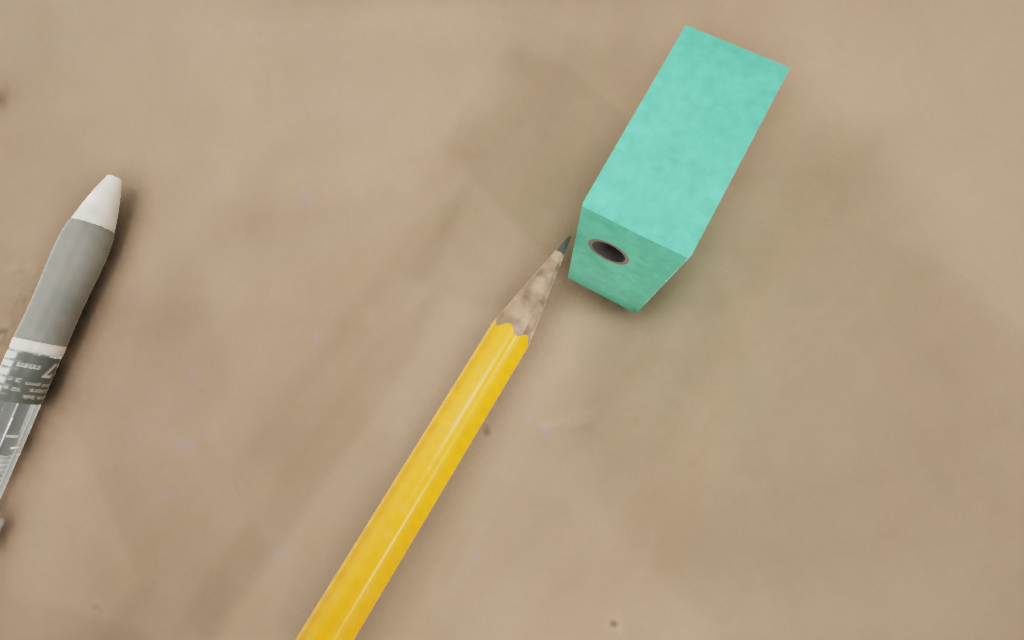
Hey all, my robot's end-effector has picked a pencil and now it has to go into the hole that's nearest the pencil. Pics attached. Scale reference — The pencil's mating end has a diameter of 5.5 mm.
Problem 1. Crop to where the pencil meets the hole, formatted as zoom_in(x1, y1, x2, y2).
zoom_in(450, 150, 710, 410)
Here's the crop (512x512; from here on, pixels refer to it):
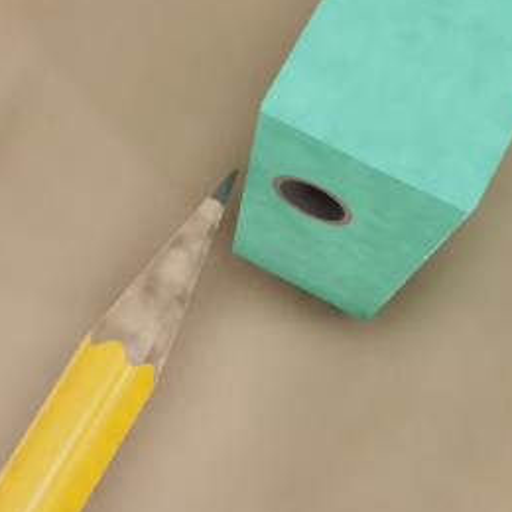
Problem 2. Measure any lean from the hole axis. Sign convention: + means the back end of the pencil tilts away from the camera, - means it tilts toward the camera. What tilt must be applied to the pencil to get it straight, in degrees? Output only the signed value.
+3
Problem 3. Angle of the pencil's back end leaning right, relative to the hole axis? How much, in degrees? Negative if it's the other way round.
-1
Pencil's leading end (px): (236, 169)
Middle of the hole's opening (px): (311, 201)
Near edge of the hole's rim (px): (320, 189)
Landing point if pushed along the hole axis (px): (240, 161)
